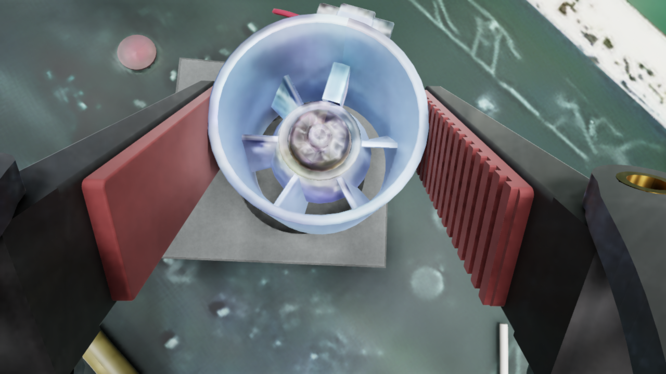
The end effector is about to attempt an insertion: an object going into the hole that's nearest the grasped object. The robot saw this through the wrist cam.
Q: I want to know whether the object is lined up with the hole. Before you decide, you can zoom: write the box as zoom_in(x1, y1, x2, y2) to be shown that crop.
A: zoom_in(140, 30, 450, 340)
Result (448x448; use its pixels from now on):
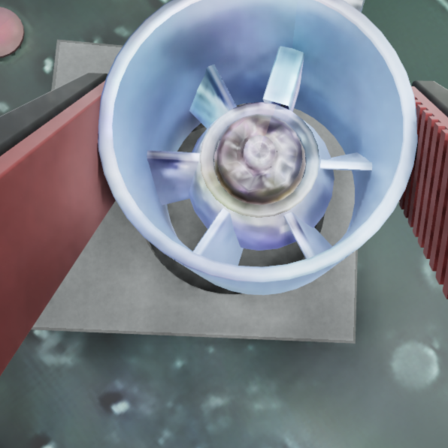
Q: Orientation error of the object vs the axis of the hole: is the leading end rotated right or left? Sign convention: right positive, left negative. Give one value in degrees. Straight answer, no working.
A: 5
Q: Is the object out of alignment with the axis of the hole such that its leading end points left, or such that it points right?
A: right
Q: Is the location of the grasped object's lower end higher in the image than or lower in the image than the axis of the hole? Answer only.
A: lower
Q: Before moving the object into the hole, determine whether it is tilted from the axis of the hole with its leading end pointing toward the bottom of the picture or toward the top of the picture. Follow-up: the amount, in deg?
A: down, 1°
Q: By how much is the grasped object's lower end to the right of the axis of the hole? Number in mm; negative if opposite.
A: 6.7
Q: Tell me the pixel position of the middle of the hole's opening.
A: (233, 200)
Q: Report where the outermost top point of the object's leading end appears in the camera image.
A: (261, 94)
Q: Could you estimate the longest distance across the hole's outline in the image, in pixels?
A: 188 px
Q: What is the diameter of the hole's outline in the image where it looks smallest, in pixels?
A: 182 px
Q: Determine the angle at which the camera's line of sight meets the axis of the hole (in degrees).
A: 11°
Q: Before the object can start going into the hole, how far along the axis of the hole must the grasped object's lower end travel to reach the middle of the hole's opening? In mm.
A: Unclear when looking along the axis: roughly 13 to 33 mm. A side view would help.
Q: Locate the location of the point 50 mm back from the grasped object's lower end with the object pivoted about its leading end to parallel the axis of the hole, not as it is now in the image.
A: (282, 136)
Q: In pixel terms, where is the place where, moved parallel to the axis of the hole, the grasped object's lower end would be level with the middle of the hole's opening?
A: (253, 210)
